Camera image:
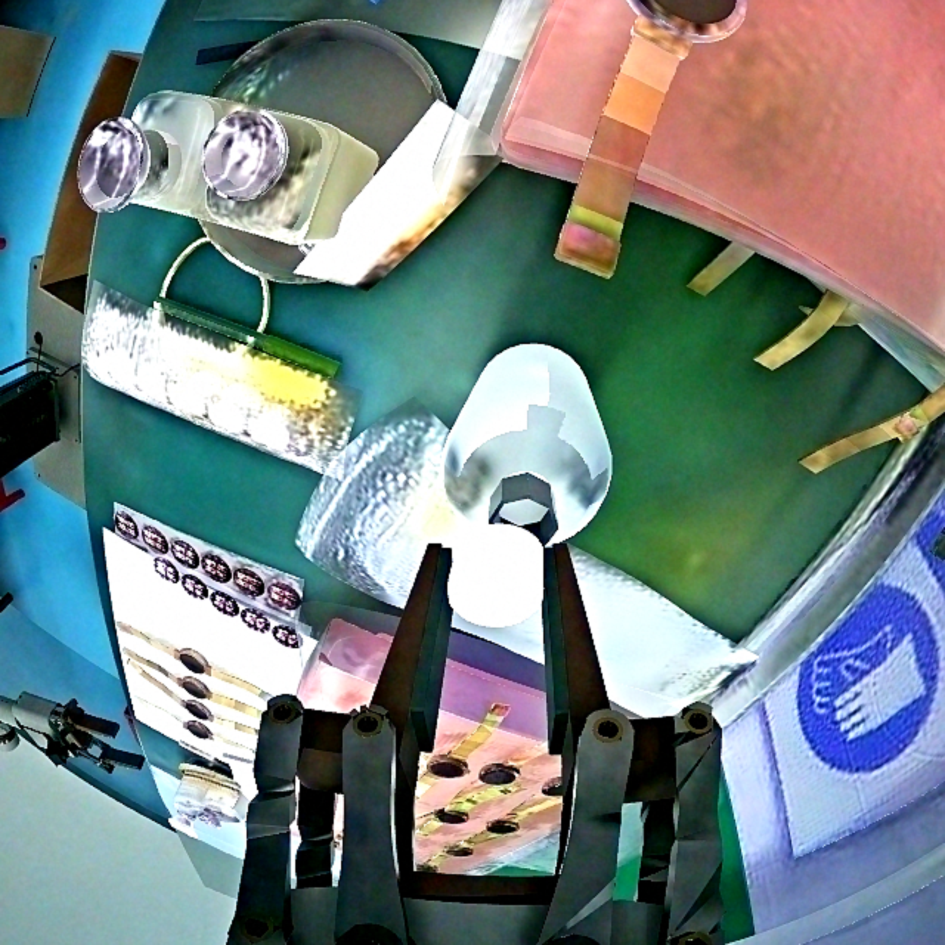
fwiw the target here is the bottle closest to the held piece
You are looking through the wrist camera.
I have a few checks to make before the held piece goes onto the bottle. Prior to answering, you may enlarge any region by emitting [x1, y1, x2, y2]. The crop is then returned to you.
[420, 430, 600, 610]
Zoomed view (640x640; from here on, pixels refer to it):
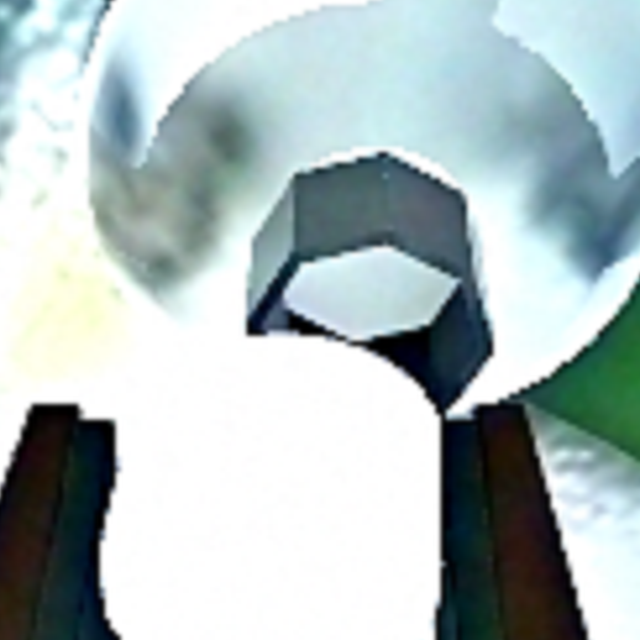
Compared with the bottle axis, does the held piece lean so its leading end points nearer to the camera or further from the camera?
Nearer
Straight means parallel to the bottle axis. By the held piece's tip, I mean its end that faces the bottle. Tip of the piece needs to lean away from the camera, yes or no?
Yes
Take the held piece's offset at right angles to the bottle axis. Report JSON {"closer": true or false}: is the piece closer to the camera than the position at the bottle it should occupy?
{"closer": false}
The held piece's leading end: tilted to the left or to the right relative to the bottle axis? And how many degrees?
0 degrees
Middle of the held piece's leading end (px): [285, 453]
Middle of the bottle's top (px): [371, 338]
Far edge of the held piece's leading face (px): [285, 559]
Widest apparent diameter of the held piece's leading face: 316 px
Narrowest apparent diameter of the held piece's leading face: 224 px
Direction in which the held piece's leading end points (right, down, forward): [0.07, -0.57, 0.82]
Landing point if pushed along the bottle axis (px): [289, 372]
